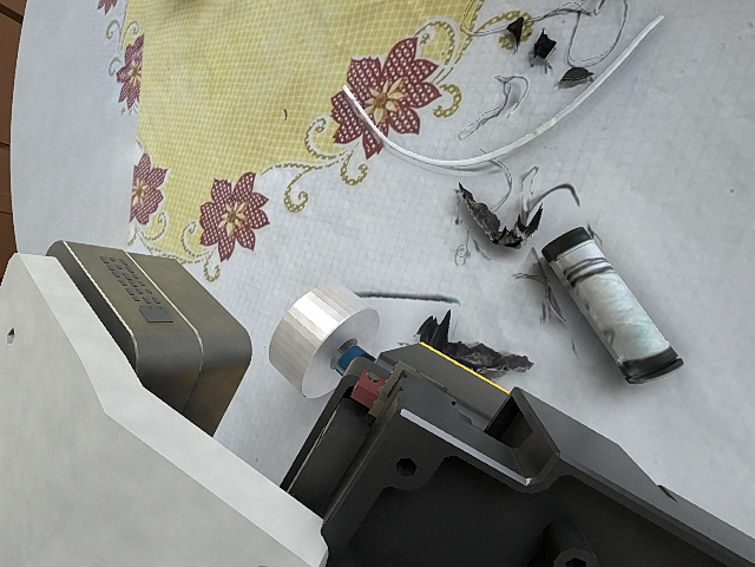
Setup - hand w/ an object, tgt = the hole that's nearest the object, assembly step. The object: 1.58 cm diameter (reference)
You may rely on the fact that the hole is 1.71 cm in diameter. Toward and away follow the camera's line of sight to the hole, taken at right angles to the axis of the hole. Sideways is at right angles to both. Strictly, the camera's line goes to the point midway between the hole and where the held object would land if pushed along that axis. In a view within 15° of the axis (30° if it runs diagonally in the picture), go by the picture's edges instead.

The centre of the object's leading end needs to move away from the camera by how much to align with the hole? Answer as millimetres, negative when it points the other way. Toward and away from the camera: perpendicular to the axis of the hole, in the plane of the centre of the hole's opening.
-3
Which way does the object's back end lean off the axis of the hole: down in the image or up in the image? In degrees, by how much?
0 degrees
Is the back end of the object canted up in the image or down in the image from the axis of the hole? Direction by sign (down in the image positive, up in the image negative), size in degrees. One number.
0
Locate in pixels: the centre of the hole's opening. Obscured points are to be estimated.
(344, 354)
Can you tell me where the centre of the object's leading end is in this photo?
(347, 357)
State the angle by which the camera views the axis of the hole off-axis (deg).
68 degrees
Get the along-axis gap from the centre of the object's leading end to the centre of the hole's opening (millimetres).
1 mm
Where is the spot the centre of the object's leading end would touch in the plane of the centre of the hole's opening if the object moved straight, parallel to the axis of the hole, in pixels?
(345, 356)
